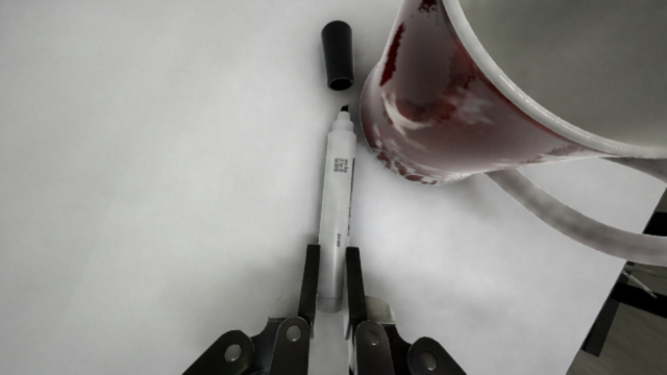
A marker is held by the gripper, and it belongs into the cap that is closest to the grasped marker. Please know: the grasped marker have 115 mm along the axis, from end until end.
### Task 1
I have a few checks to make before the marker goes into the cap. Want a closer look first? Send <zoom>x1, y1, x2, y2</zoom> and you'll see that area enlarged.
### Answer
<zoom>280, 40, 390, 150</zoom>
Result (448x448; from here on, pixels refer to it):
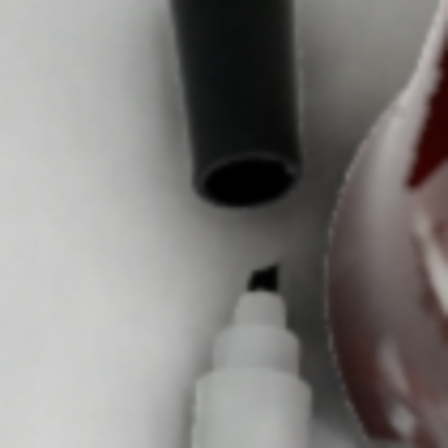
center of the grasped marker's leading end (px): (267, 266)
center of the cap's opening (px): (247, 182)
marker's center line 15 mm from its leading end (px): (260, 361)
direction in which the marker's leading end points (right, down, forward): [0.08, -0.99, 0.13]
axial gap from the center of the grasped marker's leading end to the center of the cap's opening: 12.3 mm
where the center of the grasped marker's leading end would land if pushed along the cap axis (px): (261, 186)
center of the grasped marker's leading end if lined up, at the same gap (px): (254, 263)

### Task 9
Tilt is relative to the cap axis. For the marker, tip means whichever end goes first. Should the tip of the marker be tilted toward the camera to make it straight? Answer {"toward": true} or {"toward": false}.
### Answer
{"toward": true}

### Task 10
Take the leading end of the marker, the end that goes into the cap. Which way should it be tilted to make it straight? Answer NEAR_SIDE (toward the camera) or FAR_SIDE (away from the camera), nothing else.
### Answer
NEAR_SIDE

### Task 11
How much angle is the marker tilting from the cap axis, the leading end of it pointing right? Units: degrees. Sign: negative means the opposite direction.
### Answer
8

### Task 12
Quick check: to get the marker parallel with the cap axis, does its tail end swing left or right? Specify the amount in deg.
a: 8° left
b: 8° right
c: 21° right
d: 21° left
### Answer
b

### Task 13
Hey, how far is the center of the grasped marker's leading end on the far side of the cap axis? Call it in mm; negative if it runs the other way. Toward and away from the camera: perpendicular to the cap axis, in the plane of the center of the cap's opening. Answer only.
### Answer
1.7
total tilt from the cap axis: 10°
